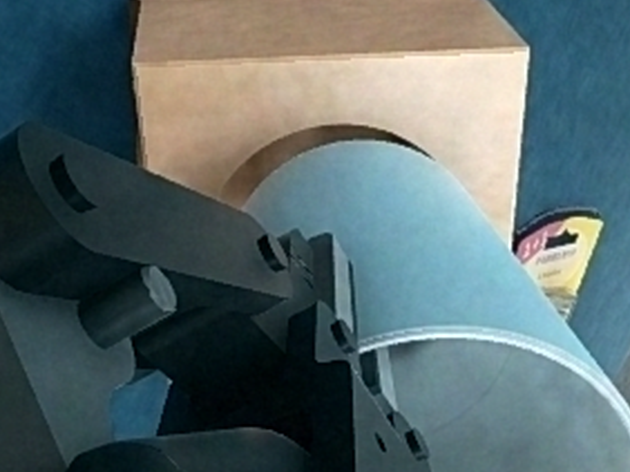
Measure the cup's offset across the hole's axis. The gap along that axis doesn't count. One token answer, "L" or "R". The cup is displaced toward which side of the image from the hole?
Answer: R

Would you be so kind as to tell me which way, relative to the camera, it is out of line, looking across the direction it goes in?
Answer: Toward the camera

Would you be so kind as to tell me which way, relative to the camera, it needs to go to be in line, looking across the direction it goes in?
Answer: Away from the camera

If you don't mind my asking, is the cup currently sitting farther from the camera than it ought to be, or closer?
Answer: closer
